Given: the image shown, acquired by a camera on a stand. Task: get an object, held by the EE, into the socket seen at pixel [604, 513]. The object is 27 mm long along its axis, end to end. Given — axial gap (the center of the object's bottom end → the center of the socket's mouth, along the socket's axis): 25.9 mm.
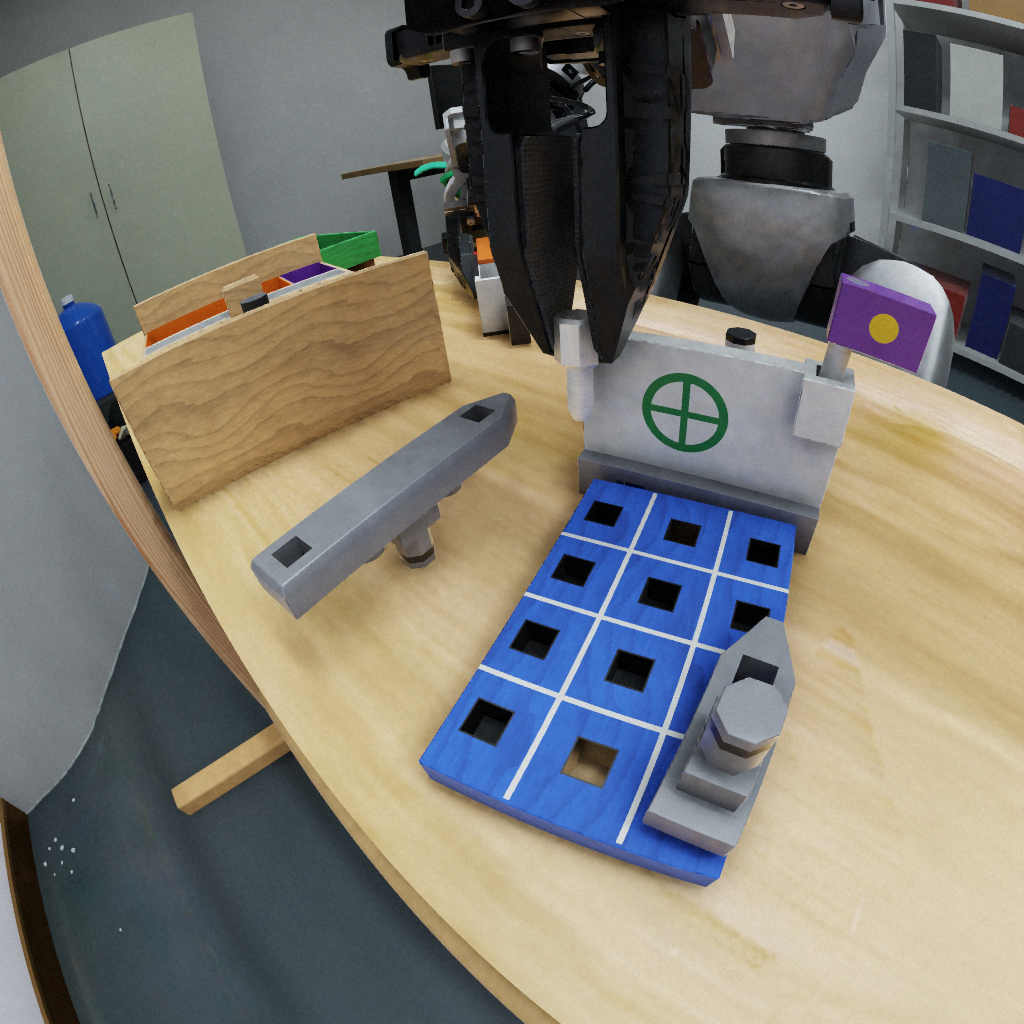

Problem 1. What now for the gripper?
Swing the object's top 4 degrees toward the camera, pivoting on its leading end. Shift the object 6 mm right and 7 mm toward the camera. Then push it straight in.
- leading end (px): [580, 418]
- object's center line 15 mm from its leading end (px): [579, 362]
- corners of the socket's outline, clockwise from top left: [595, 501], [622, 507], [613, 526], [585, 519]
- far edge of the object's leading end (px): [580, 413]
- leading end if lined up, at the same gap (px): [603, 432]
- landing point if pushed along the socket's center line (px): [583, 497]
